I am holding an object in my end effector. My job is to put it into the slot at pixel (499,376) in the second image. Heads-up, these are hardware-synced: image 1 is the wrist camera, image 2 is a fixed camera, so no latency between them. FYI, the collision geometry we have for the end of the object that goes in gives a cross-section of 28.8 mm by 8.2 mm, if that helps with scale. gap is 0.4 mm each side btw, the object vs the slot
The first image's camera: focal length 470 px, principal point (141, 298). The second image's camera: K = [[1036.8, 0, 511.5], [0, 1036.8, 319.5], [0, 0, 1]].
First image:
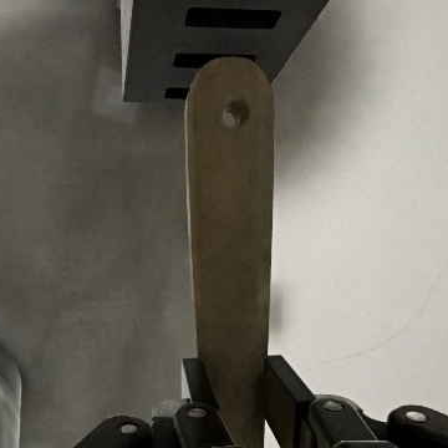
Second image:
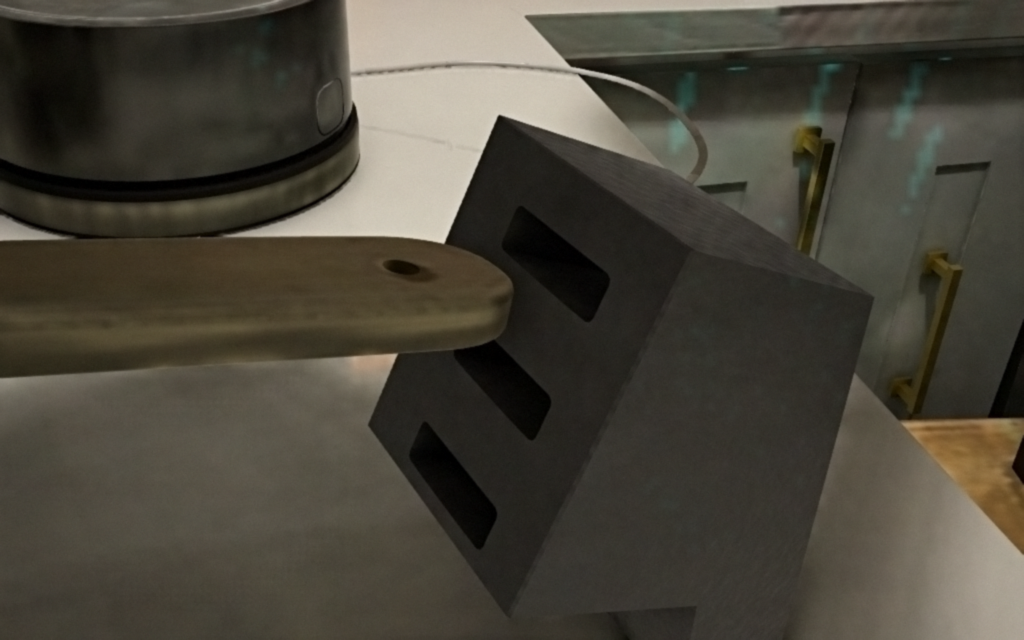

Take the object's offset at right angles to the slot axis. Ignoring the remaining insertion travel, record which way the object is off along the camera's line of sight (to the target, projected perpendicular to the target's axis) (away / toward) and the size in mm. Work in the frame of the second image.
Toward, 7.1 mm
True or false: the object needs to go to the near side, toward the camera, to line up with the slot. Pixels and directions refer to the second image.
False
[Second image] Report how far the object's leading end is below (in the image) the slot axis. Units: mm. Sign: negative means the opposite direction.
-15.1
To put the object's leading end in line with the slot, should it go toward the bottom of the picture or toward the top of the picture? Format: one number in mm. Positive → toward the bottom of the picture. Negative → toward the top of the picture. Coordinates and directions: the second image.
15.1
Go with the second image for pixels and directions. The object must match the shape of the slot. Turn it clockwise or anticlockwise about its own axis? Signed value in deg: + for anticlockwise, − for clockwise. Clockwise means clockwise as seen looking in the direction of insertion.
-4
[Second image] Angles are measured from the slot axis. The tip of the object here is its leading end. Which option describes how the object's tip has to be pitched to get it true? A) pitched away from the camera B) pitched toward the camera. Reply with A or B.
A
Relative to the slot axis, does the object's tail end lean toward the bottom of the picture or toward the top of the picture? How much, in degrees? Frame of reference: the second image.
11° down
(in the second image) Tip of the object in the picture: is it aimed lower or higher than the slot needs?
higher
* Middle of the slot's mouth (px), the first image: (214, 61)
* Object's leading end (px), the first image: (228, 59)
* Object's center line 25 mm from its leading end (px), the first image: (229, 139)
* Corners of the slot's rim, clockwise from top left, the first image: (176, 52), (258, 55), (250, 69), (172, 67)
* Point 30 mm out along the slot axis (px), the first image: (217, 141)
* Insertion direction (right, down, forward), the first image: [-0.03, -1.00, 0.07]
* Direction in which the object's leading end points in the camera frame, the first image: [-0.03, -0.99, -0.12]
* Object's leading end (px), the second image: (494, 287)
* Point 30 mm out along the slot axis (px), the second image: (354, 359)
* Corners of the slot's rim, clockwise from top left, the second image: (469, 314), (553, 400), (532, 444), (451, 356)
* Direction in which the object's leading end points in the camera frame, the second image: [0.82, -0.05, 0.57]
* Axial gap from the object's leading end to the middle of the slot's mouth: 9.5 mm
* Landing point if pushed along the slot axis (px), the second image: (537, 295)
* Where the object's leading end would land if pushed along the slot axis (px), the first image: (227, 32)
